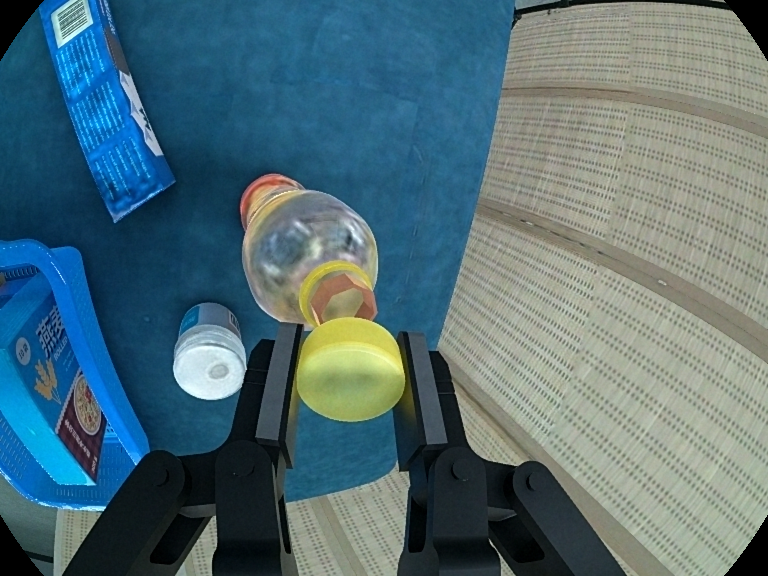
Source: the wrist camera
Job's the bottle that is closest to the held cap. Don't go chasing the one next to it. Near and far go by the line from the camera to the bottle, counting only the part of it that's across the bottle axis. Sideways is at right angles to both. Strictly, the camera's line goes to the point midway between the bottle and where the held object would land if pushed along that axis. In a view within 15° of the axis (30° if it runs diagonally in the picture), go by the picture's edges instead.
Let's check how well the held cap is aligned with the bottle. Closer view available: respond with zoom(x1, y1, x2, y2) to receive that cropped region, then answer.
zoom(240, 250, 420, 430)
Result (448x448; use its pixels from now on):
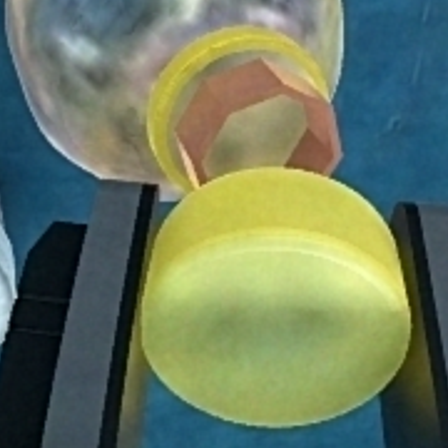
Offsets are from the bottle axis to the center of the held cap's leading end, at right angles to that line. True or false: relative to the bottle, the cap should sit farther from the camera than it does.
True
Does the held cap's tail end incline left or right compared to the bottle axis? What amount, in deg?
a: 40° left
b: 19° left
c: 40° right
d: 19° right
b
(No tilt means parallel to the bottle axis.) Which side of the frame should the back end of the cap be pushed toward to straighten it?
Right
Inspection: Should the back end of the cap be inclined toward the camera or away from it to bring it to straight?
The back end should be inclined 11° away from the camera.
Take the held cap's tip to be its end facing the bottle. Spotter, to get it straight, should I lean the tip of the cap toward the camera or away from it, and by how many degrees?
Toward the camera, 11°
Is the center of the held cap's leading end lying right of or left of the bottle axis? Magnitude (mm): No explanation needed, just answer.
Left, 7.5 mm
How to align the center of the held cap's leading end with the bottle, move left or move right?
Right
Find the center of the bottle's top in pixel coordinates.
(270, 159)
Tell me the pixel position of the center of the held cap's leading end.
(275, 266)
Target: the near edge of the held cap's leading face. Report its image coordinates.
(217, 172)
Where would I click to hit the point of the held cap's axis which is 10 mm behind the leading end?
(275, 323)
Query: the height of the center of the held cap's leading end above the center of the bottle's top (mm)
23.4 mm
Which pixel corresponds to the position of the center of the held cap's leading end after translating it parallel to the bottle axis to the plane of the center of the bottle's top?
(215, 169)
